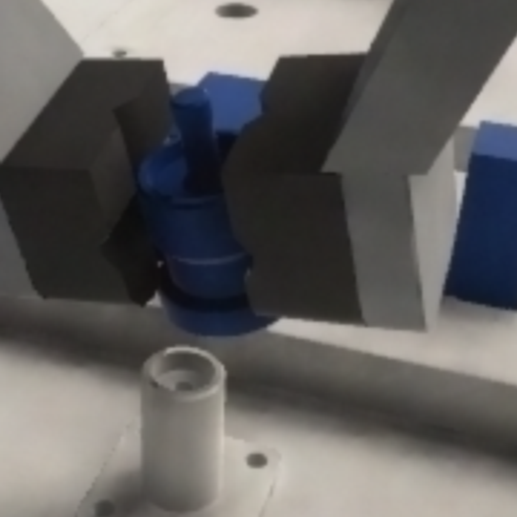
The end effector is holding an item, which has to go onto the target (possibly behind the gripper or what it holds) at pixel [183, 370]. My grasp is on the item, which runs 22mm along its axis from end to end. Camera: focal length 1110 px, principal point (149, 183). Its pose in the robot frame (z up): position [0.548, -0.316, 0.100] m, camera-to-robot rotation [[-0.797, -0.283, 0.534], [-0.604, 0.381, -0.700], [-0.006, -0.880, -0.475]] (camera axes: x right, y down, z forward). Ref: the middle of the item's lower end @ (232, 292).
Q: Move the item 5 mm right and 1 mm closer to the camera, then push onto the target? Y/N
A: No. That move goes the wrong way. Swing the item's upper end 12° right and 5° farther from the camera, pivoting on its leading end. Shift the item 5 mm left and 1 mm closer to the camera. Then slide it straight on.

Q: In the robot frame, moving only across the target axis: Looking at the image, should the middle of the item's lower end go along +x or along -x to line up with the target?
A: +x

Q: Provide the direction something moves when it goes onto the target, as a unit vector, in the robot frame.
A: [0.00, 0.00, -1.00]

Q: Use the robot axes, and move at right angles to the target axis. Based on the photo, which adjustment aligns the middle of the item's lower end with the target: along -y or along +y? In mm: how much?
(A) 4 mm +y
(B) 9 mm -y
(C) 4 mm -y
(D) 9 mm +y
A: A

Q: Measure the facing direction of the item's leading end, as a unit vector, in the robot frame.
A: [-0.12, -0.19, -0.98]

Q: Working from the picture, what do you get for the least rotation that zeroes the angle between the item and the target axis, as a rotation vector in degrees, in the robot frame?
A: [11, -7, 0]
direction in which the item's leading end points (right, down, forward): [0.21, 0.82, 0.53]
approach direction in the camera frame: [0.01, 0.88, 0.47]
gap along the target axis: 8 mm
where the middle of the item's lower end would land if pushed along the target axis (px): (229, 364)
